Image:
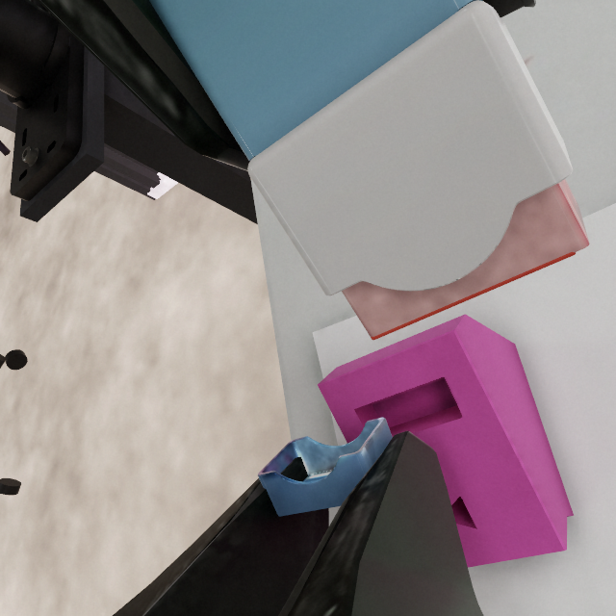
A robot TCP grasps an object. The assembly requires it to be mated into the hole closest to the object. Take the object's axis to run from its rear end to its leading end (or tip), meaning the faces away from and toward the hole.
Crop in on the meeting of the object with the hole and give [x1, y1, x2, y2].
[260, 290, 510, 540]
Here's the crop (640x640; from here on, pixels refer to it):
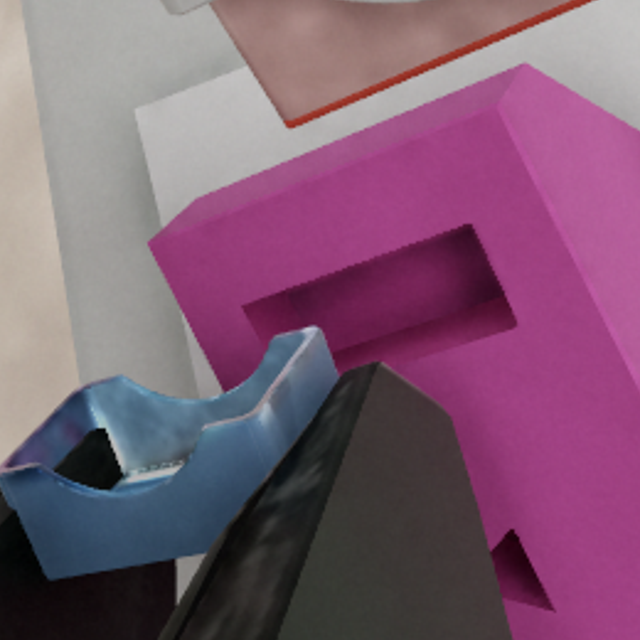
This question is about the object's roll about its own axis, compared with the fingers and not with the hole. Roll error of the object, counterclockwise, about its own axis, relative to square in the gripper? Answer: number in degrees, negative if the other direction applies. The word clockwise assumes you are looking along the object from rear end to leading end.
0
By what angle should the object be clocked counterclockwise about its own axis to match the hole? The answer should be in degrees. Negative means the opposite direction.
4
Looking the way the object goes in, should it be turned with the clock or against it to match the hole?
Against it
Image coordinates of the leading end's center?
(218, 406)
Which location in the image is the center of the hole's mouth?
(375, 315)
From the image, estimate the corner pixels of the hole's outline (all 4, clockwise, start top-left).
(241, 305), (471, 222), (523, 325), (289, 399)
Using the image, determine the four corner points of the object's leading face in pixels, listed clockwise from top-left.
(79, 384), (324, 322), (370, 430), (122, 482)
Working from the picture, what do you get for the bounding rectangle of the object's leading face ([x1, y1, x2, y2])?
[79, 322, 370, 482]
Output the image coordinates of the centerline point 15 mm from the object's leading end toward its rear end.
(143, 502)
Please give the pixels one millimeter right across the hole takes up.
10.8
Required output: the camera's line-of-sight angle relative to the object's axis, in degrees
35 degrees
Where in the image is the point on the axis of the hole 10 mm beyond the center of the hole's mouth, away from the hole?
(345, 363)
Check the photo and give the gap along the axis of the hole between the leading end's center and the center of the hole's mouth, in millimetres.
21.4 mm
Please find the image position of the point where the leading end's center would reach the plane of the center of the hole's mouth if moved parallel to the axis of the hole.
(299, 300)
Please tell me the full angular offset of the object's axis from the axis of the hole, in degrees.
0 degrees
